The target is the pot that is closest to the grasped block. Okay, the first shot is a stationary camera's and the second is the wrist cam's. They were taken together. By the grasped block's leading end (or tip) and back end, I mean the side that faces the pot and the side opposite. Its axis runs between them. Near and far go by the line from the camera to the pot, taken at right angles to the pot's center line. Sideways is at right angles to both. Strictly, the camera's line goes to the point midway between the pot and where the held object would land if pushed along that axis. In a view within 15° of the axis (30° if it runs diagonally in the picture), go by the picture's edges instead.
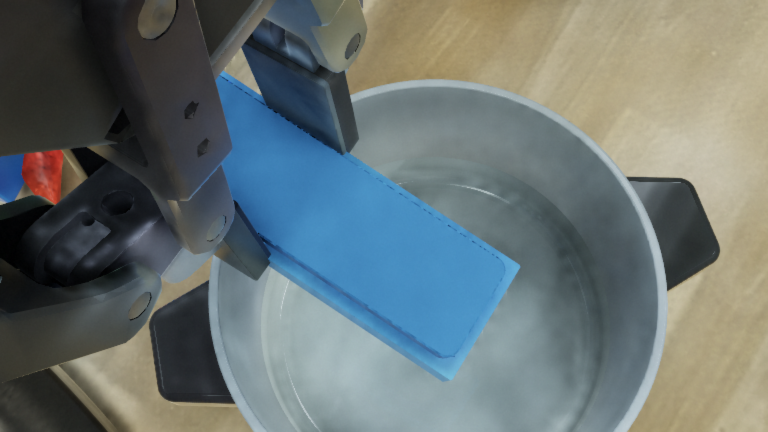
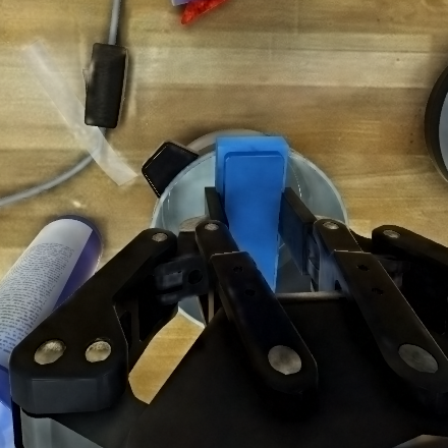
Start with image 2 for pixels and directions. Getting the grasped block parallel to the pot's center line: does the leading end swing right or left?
Left
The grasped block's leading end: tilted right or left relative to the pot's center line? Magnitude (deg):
Right, 4°
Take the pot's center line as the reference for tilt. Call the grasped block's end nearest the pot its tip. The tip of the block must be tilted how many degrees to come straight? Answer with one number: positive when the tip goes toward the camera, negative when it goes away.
-11°
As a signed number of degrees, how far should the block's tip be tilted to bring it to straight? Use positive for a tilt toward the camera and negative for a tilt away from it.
-11°
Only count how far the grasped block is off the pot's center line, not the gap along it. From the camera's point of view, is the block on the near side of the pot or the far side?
The near side.
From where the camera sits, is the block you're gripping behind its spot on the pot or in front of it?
In front
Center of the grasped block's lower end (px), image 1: (312, 217)
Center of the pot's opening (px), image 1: (433, 279)
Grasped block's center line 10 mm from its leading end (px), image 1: (313, 207)
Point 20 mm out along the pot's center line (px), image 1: (434, 257)
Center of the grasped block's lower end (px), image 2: (244, 221)
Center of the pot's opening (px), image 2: (249, 243)
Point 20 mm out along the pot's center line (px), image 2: (257, 263)
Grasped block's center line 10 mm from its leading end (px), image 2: (248, 235)
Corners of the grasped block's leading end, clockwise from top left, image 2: (215, 137), (282, 136), (268, 292), (212, 294)
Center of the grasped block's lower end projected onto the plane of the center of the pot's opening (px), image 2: (235, 198)
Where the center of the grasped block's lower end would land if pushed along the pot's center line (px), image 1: (327, 253)
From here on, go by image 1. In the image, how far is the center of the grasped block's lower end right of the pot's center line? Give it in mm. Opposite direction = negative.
-27
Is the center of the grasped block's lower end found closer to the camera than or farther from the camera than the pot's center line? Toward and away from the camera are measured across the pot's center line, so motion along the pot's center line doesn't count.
Farther
